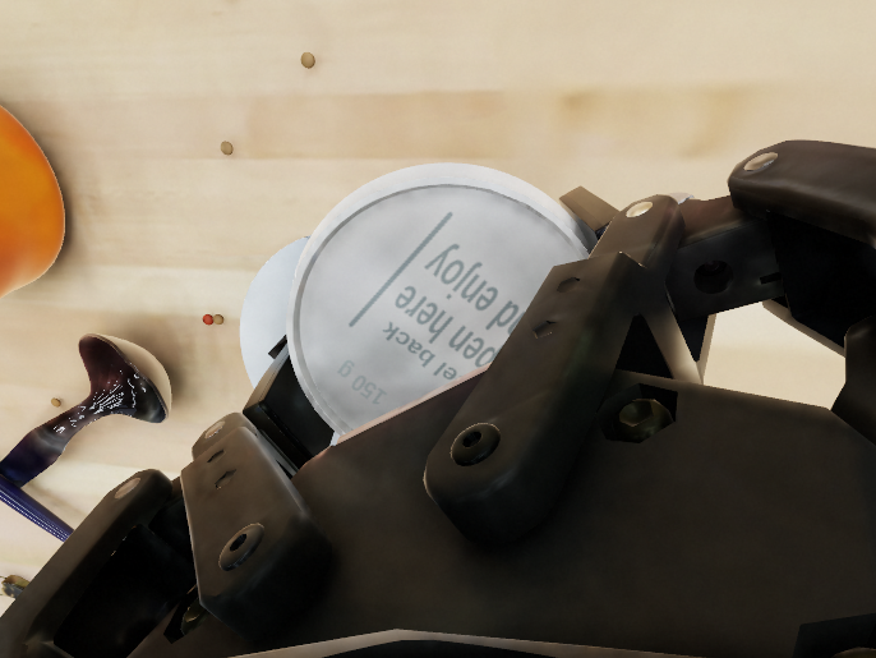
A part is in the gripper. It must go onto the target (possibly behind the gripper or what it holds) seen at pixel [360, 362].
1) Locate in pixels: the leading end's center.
(450, 327)
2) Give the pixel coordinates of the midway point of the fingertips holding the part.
(446, 283)
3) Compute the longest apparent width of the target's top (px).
267
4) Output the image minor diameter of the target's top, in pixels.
222
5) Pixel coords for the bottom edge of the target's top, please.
(370, 472)
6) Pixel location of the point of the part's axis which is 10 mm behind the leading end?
(449, 343)
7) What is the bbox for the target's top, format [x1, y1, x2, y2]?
[237, 229, 493, 471]
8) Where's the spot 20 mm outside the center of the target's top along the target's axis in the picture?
(330, 398)
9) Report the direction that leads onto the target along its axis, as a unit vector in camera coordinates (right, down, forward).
[0.17, -0.35, 0.92]
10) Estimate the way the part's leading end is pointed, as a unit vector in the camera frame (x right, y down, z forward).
[-0.02, -0.36, 0.93]
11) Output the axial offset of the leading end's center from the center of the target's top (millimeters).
7
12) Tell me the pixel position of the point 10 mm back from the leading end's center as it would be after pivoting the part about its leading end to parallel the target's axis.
(441, 343)
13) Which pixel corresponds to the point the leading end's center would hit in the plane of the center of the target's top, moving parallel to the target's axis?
(456, 317)
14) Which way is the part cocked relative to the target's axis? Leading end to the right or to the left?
left
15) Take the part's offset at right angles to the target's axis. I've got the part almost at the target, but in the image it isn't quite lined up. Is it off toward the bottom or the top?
top
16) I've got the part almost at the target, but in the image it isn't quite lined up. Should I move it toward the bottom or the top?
bottom
